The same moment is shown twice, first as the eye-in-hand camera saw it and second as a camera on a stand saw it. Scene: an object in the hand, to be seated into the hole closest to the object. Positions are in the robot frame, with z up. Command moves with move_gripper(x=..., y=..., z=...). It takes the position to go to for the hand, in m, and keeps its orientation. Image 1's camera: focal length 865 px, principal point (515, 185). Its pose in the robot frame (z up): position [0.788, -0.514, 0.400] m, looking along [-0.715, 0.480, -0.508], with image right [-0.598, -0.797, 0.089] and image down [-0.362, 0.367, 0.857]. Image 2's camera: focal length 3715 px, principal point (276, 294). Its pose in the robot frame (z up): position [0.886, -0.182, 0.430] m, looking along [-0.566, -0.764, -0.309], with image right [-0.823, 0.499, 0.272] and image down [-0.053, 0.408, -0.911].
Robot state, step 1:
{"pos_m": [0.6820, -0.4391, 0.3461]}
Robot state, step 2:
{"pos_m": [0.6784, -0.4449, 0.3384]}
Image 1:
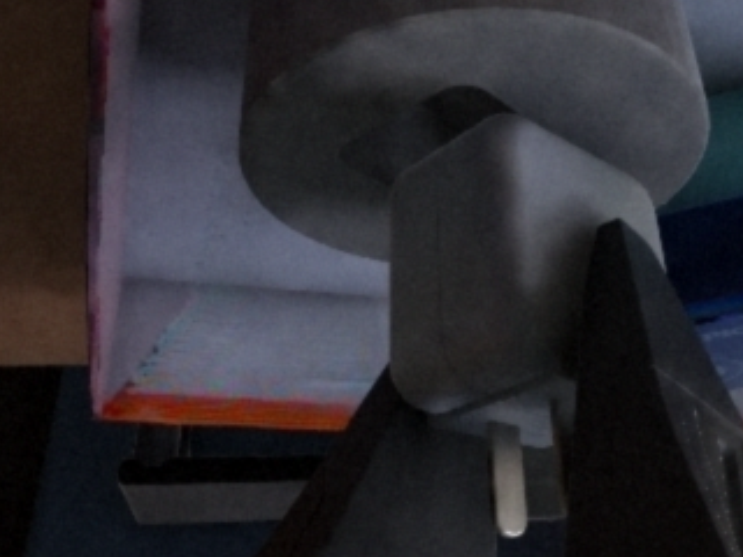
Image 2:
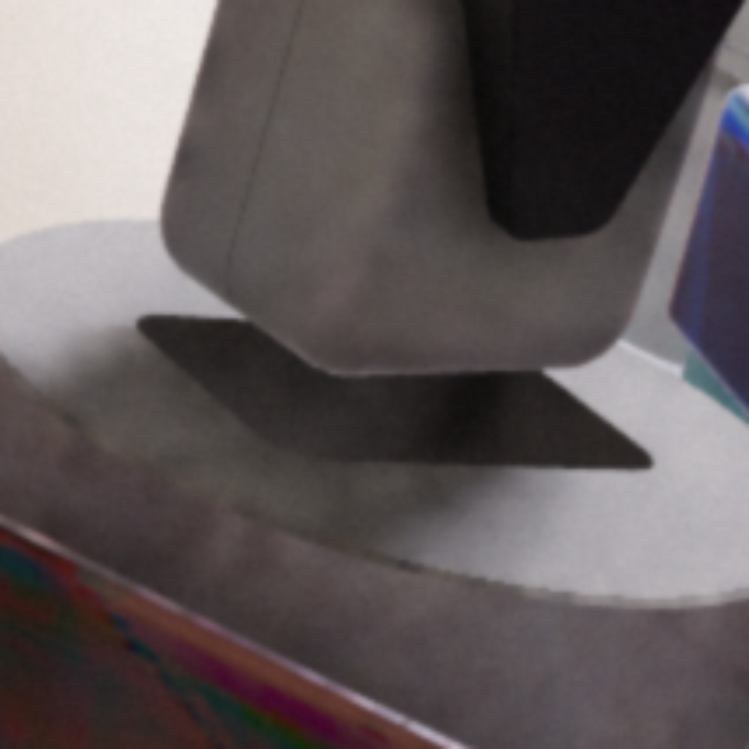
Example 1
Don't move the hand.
move_gripper(x=0.6784, y=-0.4449, z=0.3384)

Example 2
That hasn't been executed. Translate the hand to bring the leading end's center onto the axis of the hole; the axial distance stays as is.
move_gripper(x=0.6805, y=-0.4370, z=0.3384)
